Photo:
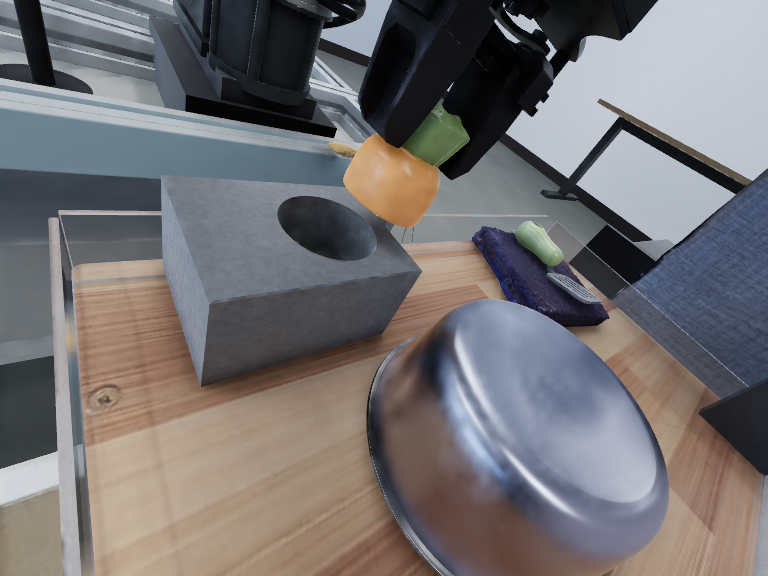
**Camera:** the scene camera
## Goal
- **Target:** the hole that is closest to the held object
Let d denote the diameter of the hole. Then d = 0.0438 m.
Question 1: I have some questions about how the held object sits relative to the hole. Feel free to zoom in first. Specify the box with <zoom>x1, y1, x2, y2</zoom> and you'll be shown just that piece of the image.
<zoom>250, 10, 540, 300</zoom>
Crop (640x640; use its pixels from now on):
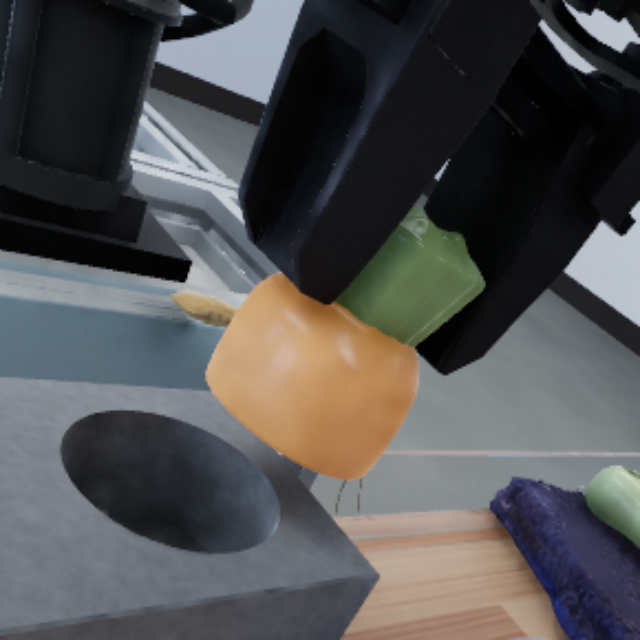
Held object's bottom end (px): (287, 423)
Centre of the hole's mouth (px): (175, 476)
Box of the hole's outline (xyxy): [61, 410, 279, 553]
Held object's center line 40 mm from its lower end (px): (407, 233)
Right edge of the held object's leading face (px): (364, 472)
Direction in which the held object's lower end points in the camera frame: [-0.53, 0.70, 0.48]
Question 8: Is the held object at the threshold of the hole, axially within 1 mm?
No
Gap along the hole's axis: 14 mm
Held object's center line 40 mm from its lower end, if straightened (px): (379, 219)
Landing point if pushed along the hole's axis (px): (262, 477)
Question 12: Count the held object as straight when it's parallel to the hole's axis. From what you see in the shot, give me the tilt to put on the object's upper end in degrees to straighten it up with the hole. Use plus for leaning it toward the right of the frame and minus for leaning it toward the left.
-8.1°
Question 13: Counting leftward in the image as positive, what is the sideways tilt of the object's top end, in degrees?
-8.1°
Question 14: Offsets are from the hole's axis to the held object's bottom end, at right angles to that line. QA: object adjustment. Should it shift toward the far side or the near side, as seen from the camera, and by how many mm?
Near side, 13 mm
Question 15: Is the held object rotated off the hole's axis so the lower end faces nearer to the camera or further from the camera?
Nearer
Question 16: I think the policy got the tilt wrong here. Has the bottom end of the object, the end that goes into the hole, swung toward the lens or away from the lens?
toward
